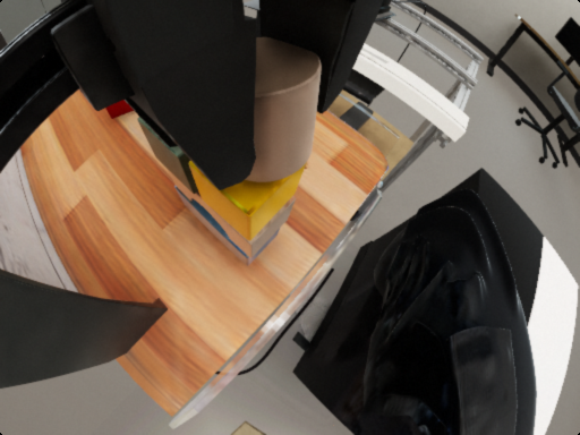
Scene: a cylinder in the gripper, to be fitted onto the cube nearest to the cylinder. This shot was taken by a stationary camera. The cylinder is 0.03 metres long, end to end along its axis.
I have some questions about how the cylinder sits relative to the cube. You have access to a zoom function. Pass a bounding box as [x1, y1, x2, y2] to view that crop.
[170, 30, 390, 250]
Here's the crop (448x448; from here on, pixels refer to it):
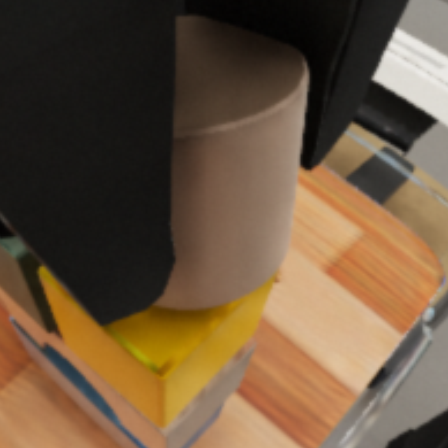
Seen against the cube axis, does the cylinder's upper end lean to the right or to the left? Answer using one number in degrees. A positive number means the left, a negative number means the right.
8
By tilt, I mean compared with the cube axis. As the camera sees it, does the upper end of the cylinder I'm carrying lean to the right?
No
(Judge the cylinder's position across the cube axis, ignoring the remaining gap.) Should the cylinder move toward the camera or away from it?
toward
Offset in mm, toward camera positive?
-1.8 mm
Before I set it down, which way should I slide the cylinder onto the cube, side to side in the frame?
Left
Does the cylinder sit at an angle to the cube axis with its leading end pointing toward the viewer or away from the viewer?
Toward
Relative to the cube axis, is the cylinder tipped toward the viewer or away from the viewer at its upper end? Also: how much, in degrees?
Away, 5 deg
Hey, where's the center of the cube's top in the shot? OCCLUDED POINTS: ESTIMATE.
[160, 259]
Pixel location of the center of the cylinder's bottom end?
[194, 233]
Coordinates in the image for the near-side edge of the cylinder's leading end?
[191, 312]
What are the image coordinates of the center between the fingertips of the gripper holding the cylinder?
[185, 182]
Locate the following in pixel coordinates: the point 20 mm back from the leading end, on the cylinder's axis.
[183, 129]
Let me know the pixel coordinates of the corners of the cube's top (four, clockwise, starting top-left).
[32, 268], [161, 168], [285, 256], [161, 380]
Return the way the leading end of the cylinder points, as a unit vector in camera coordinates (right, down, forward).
[-0.01, 0.43, 0.90]
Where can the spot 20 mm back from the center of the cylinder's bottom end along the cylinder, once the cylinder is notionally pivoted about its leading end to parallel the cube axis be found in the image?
[205, 137]
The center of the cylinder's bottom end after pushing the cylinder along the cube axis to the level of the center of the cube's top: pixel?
[192, 252]
